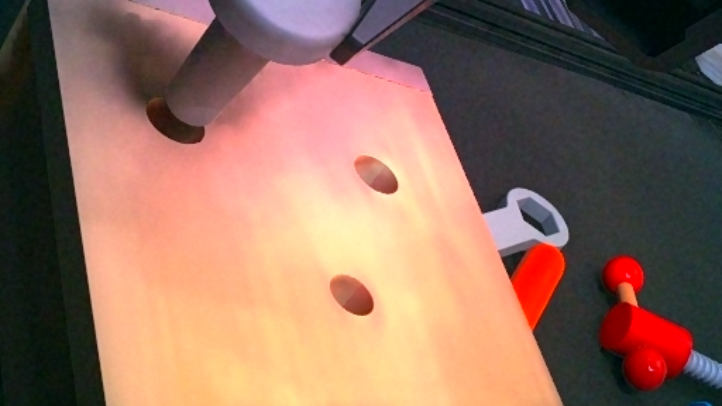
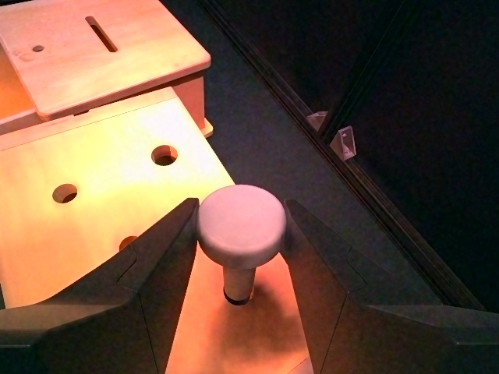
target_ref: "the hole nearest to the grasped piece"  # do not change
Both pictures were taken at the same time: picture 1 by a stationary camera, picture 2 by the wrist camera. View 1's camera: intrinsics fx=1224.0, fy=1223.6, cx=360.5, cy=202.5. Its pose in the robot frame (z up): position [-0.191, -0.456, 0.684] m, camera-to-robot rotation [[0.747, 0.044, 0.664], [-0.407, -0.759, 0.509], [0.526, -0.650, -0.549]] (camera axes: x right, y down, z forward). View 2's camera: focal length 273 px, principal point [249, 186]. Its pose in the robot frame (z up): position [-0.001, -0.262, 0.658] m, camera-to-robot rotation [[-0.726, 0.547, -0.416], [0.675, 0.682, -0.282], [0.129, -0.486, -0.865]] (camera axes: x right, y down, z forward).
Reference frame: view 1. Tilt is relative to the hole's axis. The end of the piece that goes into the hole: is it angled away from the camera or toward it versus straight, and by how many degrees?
Away from the camera, 17°
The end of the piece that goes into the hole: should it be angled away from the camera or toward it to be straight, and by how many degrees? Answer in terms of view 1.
Toward the camera, 17°
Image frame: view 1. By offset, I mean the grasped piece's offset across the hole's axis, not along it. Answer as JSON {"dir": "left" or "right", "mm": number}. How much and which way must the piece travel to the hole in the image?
{"dir": "left", "mm": 1}
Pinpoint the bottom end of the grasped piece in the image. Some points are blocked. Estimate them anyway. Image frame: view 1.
[192, 101]
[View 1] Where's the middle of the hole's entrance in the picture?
[175, 120]
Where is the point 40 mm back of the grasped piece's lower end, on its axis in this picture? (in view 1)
[264, 11]
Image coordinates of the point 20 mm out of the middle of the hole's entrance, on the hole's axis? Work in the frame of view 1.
[213, 61]
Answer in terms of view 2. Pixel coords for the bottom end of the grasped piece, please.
[238, 286]
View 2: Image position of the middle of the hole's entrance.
[238, 288]
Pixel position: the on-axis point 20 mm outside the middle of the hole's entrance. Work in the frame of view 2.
[242, 281]
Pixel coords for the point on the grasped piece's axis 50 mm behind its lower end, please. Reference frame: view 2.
[241, 222]
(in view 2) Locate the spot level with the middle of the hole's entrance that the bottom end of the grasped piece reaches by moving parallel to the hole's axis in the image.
[237, 289]
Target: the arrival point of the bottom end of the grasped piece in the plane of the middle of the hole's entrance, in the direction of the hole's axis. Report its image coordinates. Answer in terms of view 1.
[178, 121]
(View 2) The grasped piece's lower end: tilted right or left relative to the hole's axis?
right
